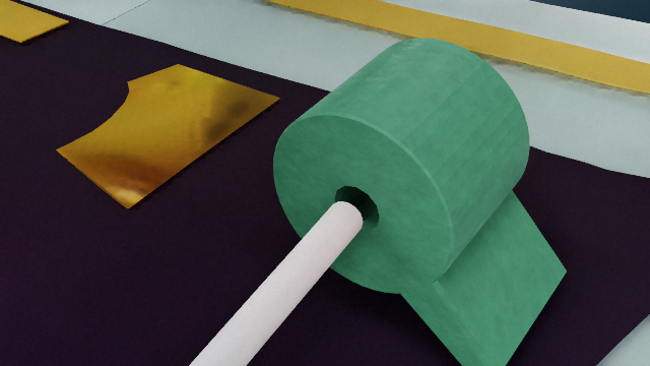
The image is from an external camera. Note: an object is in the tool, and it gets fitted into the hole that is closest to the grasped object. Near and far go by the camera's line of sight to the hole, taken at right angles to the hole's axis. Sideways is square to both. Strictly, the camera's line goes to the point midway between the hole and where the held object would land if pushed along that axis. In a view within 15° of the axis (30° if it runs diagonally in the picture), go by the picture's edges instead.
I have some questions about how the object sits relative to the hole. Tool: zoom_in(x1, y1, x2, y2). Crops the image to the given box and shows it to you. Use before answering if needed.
zoom_in(290, 160, 430, 300)
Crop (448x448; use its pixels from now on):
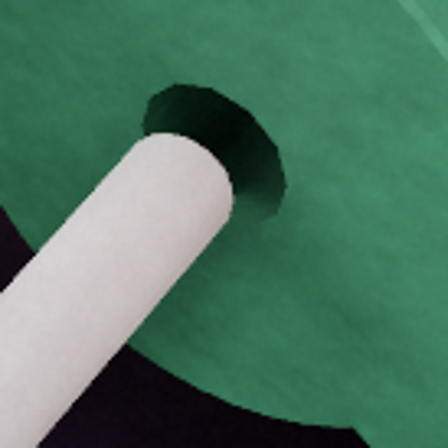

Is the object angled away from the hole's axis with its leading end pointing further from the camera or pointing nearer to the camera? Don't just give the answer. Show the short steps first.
If it were straight, the object would be seen about 50° from end-on
It's seen about 56° from end-on
Its tail end leans 56 - 50 = 6° further from the camera, so its leading end points nearer to the camera
=> Nearer

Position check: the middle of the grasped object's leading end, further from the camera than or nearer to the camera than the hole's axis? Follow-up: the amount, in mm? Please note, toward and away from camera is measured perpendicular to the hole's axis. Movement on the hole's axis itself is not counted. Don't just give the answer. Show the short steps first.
Leading end at (190, 172), hole at (213, 155)
Gap along the axis ≈ 2.3 mm
Pushed straight in, it lands at (207, 155)
Its miss has a component of 3.5 px further from the camera
Scale that way ≈ 8.85 px/mm
Offset = 3.5 / 8.85 = 0.4 mm
=> 0.4 mm further

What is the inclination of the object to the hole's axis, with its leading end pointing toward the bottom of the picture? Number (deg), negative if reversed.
-4
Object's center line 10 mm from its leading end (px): (113, 260)
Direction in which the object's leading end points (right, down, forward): [0.56, -0.60, 0.57]
